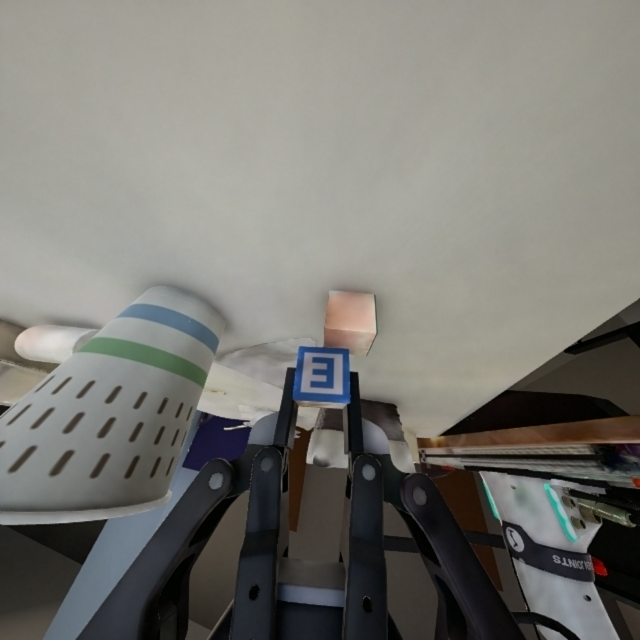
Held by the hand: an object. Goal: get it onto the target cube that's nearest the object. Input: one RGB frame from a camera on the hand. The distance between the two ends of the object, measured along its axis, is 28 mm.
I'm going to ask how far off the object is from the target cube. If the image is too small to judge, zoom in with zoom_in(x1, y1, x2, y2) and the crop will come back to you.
zoom_in(230, 270, 420, 460)
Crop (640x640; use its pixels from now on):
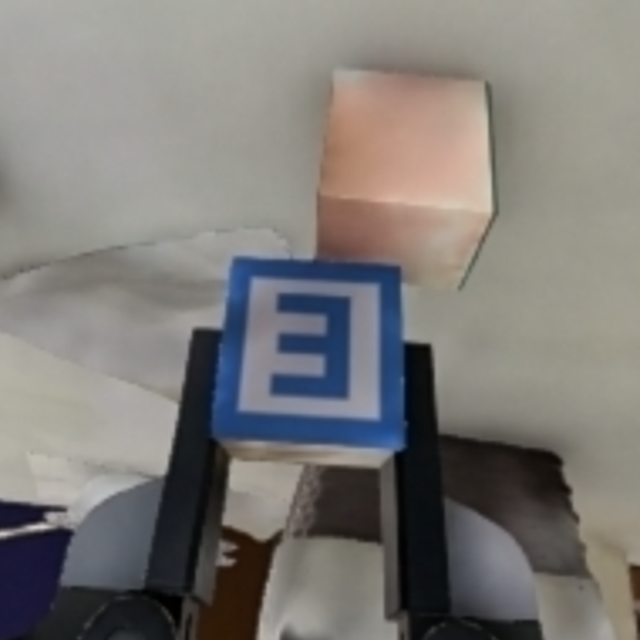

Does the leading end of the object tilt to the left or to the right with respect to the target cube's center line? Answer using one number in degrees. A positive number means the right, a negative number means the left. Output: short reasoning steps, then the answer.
Leading end at [315, 288]
20 mm back along its center line: [309, 401]
If it were straight, that would be at [302, 397]
The difference has a component of 7.2 px to the right
At about 5.94 px/mm, that's 7.2 / 5.94 = 1.2 mm
Its back end leans asin(1.2 / 20) = 3° that way, so its leading end points to the left
Answer: -3

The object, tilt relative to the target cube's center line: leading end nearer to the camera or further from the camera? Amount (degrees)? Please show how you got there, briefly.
If it were straight, the object would be seen about 65° from end-on
It's seen about 70° from end-on
Its back end leans 70 - 65 = 5° further from the camera, so its leading end points nearer to the camera
Answer: 5° nearer

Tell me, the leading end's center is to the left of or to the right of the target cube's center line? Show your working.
Leading end at [315, 288], target cube at [396, 248]
Gap along the axis ≈ 4.3 mm
Pushed straight on, it lands at [317, 267]
Its miss has a component of 76.5 px to the left
Scale that way ≈ 5.54 px/mm
Offset = 76.5 / 5.54 = 13.8 mm
Answer: Left

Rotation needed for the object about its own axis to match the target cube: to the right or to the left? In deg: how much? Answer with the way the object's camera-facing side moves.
0°

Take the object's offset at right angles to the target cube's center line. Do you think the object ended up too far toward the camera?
No
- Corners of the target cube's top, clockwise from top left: [316, 194], [500, 213], [462, 292], [313, 275]
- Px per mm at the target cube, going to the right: 5.8
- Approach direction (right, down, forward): [0.12, -0.81, 0.58]
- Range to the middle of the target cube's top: 11.5 cm
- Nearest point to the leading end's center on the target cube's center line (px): [395, 270]
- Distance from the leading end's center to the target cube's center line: 17.2 mm
